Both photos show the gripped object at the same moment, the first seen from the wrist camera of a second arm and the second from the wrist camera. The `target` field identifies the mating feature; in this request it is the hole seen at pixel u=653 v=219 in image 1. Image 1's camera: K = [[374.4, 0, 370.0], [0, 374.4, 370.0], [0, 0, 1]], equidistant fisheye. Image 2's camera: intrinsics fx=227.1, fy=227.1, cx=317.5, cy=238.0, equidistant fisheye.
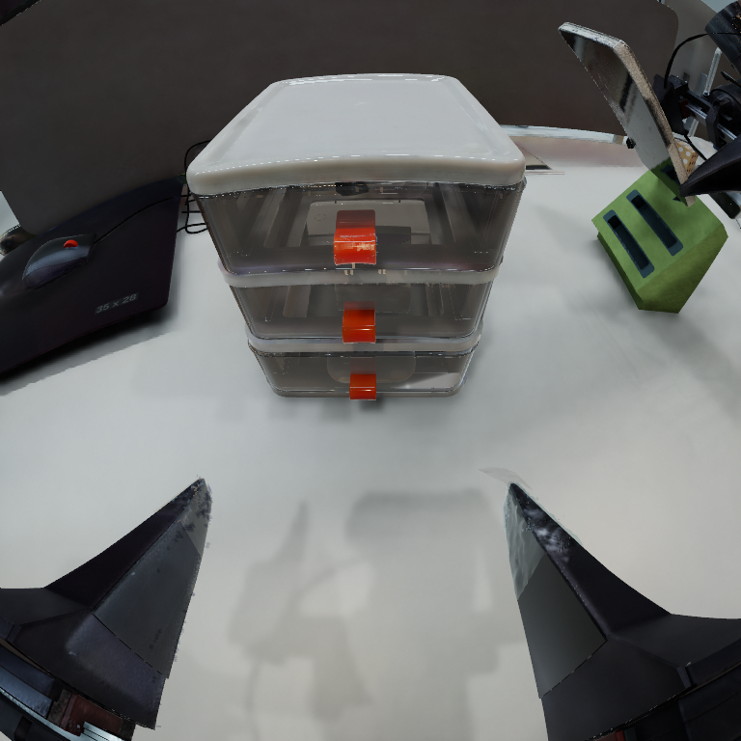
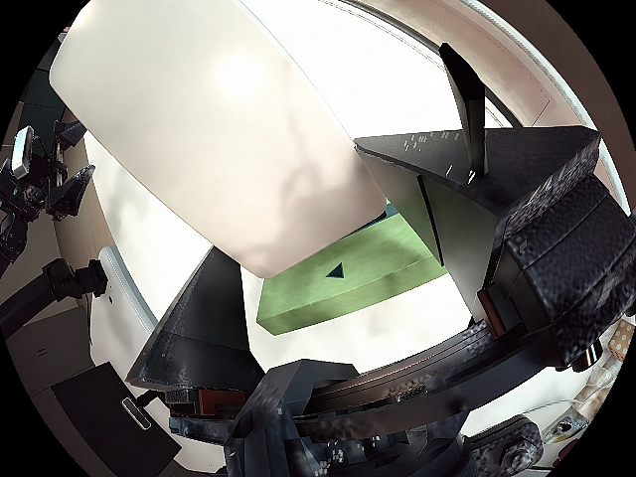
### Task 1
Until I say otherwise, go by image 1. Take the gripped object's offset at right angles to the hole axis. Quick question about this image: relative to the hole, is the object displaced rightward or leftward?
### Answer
It's displaced rightward.
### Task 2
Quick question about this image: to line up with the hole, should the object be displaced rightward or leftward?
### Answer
It should be displaced leftward.
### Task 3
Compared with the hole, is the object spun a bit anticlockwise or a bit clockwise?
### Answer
anticlockwise
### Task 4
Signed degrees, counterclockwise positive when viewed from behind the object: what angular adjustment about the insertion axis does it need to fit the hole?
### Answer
-2
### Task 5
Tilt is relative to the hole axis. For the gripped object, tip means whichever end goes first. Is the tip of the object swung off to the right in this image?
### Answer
No.
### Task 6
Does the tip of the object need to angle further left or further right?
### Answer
Further right
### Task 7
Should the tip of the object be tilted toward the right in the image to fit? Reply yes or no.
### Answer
yes
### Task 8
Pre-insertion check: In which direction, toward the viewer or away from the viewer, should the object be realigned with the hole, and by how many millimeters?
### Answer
Toward the viewer, 6.9 mm
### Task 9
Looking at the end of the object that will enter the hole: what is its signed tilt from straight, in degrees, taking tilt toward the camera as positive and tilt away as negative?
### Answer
-6°
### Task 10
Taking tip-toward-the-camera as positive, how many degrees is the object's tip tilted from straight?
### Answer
-6 degrees
